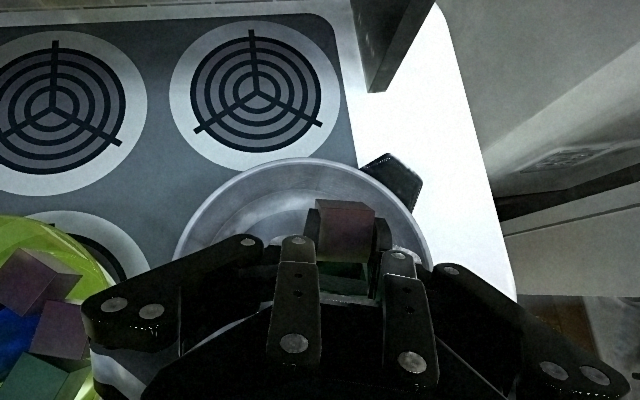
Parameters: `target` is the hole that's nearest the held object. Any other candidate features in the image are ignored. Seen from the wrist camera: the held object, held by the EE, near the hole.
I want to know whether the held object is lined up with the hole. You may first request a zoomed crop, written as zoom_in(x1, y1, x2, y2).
zoom_in(280, 180, 410, 310)
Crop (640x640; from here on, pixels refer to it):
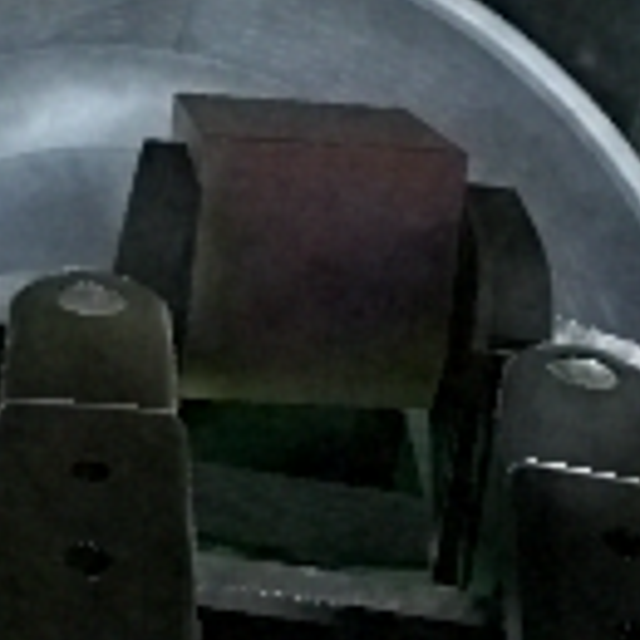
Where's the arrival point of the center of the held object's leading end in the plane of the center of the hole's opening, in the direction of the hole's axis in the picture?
[277, 436]
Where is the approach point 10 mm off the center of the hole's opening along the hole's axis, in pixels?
[304, 339]
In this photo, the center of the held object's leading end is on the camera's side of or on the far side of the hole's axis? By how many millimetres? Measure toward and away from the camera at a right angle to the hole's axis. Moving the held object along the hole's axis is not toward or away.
Camera's side, 2 mm
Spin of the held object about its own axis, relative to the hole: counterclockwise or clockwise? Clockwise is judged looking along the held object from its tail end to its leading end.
Counterclockwise
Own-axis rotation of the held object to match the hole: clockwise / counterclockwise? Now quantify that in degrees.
Clockwise, 10 deg
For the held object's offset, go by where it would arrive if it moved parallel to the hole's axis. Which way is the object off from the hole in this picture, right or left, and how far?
Left, 1 mm
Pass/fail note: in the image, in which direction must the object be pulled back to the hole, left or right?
Right
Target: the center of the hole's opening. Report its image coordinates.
[289, 432]
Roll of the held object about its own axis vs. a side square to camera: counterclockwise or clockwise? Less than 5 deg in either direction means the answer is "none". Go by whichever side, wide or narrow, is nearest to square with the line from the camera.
Counterclockwise
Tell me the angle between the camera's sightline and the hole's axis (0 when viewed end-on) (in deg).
72 deg
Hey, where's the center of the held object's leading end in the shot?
[288, 364]
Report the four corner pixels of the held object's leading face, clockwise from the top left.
[152, 322], [382, 334], [440, 411], [178, 399]
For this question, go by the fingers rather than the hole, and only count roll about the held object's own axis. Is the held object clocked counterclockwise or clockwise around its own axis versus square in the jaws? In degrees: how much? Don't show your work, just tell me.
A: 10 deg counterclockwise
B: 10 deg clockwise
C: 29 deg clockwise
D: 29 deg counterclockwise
A
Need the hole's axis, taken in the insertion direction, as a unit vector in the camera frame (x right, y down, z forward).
[-0.14, 0.98, 0.15]
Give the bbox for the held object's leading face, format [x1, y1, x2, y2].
[152, 322, 440, 411]
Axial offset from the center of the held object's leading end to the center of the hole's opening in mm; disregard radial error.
8 mm
